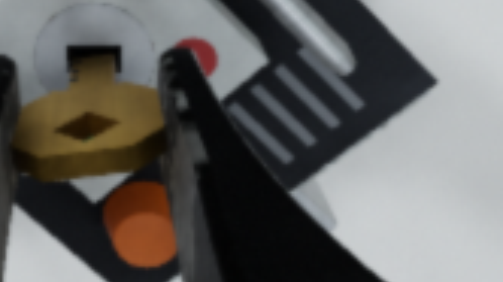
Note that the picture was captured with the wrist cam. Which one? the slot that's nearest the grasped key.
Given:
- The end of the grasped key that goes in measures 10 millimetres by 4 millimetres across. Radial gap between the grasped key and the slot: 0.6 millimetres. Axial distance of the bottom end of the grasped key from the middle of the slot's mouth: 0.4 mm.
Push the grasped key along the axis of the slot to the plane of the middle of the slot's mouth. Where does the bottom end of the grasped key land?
(94, 59)
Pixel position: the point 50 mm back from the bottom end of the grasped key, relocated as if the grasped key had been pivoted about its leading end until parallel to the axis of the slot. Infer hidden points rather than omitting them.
(89, 181)
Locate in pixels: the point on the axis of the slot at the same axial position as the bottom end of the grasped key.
(94, 60)
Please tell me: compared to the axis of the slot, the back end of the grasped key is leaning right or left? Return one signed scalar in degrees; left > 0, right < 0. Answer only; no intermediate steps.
1
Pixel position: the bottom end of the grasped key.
(94, 60)
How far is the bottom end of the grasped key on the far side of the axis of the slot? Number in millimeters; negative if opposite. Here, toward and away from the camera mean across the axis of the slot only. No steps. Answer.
0.0
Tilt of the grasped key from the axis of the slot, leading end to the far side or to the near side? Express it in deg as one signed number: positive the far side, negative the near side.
6
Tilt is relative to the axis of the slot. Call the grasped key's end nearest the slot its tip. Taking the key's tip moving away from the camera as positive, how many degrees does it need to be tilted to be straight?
-6°
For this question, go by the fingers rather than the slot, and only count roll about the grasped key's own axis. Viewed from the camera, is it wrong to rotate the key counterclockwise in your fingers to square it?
Yes
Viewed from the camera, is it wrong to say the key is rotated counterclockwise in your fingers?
No
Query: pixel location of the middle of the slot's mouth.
(94, 59)
